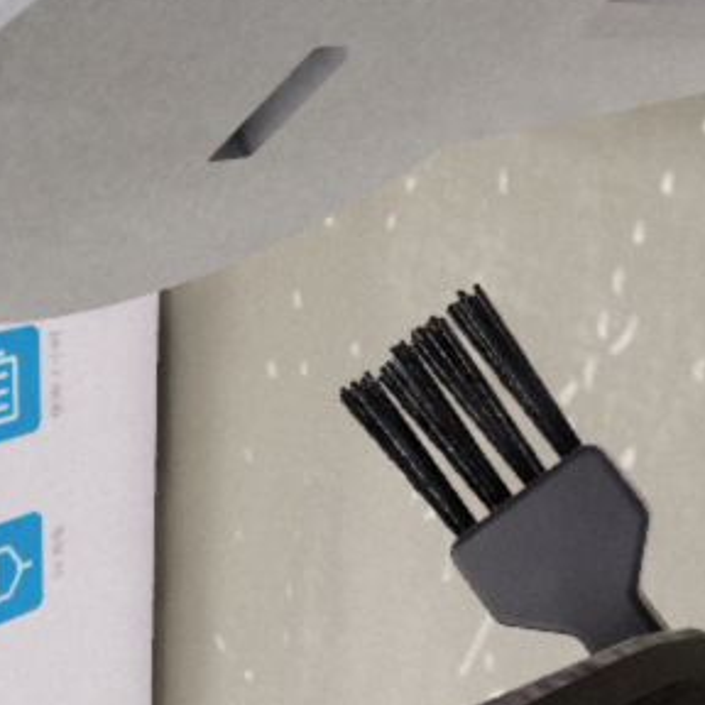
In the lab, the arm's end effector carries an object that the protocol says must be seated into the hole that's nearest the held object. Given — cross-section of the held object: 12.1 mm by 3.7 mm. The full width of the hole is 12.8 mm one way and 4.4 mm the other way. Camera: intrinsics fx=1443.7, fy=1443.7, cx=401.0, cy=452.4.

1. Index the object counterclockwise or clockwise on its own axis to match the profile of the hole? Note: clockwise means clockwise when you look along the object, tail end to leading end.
Counterclockwise
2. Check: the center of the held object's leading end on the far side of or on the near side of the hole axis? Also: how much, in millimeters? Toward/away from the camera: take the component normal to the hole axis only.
Far side, 2.7 mm
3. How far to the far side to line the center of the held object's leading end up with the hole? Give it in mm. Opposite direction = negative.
-2.7
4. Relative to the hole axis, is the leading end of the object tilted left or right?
Left
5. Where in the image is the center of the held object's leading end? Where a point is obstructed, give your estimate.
(403, 334)
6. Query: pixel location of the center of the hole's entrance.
(280, 105)
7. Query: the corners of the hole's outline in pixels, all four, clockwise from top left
(314, 47), (361, 44), (251, 156), (204, 163)
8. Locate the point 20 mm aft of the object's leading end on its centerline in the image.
(587, 583)
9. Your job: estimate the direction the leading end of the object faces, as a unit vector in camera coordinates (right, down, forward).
[-0.58, -0.80, 0.12]
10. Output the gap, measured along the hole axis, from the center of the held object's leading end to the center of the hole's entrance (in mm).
16.6 mm
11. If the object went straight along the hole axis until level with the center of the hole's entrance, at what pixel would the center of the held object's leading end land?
(287, 118)
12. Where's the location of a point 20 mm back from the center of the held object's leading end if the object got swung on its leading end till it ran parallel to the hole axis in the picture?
(550, 606)
